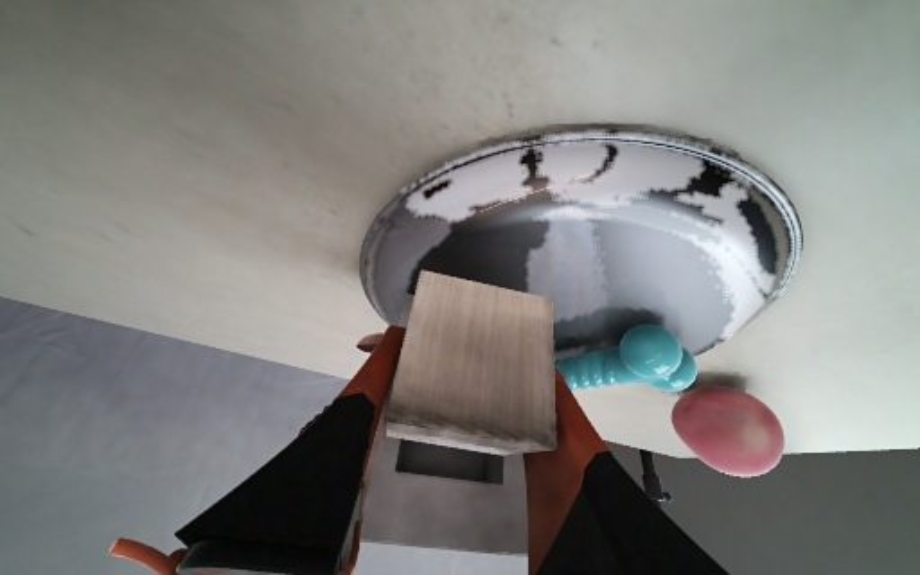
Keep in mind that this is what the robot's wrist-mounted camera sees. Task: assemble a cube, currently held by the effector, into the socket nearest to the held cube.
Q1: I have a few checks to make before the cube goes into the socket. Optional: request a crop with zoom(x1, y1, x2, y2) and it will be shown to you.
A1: zoom(280, 270, 540, 530)
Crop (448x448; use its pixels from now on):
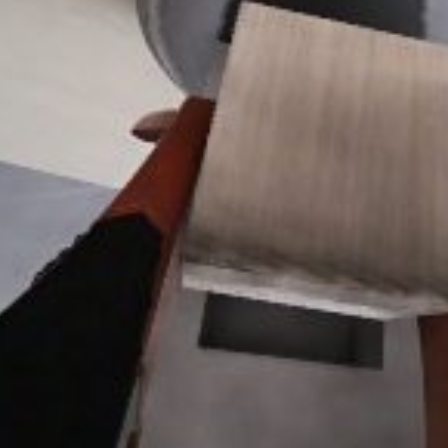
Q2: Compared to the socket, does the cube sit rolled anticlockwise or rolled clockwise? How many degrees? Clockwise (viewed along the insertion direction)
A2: clockwise, 1°
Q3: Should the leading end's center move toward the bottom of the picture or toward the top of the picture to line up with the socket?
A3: down
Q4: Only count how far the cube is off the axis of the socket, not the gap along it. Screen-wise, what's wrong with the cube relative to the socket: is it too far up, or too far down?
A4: It's too far up on the screen.
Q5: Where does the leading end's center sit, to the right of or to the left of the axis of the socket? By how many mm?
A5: left, 7.7 mm
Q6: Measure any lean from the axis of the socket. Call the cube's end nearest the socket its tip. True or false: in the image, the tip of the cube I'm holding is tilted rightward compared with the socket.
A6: True
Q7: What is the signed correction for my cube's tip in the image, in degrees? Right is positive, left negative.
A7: -3°
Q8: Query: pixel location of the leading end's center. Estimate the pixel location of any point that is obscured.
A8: [299, 198]
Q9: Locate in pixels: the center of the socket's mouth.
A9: [302, 256]
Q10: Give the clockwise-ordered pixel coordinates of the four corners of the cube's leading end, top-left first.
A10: [226, 92], [393, 127], [383, 320], [180, 286]
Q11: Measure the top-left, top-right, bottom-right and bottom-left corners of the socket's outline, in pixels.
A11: [231, 155], [386, 183], [383, 370], [196, 347]
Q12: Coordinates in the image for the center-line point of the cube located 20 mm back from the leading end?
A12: [315, 178]
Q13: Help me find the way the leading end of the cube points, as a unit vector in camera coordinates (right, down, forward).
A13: [-0.19, 0.49, 0.85]
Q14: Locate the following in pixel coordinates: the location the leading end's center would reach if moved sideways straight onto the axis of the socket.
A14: [328, 236]
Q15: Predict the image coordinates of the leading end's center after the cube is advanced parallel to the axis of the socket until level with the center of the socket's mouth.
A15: [277, 223]
